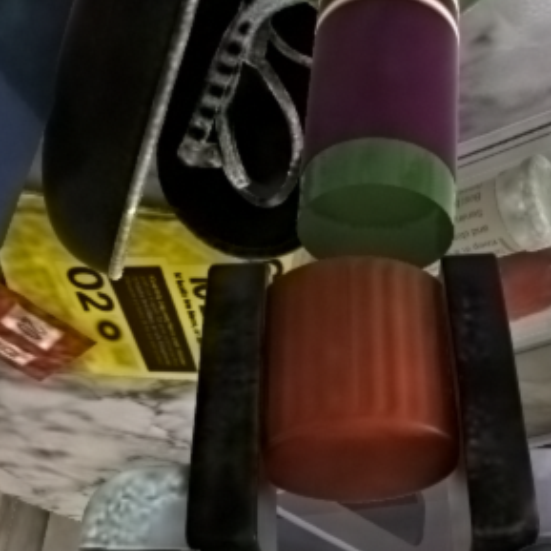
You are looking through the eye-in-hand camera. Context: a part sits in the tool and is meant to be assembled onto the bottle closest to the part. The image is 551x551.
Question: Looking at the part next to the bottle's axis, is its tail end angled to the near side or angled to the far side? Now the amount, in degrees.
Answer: near side, 1°

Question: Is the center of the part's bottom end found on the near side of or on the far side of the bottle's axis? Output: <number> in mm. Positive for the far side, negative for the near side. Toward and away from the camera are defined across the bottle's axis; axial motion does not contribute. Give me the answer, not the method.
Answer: 1.6

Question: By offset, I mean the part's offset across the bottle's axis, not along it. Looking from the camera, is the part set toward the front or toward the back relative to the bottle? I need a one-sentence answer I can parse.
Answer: It is set toward the back.

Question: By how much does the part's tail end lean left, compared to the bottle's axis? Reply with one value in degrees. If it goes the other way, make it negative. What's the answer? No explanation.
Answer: -5

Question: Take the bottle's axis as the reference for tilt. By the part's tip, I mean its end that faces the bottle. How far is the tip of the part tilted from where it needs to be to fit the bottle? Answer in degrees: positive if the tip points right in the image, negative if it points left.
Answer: -5°

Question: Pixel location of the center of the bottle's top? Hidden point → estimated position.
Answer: (374, 233)

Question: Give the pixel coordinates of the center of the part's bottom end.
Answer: (353, 309)

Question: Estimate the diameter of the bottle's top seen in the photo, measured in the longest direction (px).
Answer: 158 px

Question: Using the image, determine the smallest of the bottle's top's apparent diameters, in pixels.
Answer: 93 px

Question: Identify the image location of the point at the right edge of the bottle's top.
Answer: (454, 238)

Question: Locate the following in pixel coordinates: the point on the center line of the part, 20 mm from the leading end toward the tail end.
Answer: (358, 454)

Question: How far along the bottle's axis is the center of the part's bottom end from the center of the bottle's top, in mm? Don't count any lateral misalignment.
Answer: 10.8 mm

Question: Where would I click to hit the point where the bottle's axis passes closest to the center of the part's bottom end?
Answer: (370, 303)
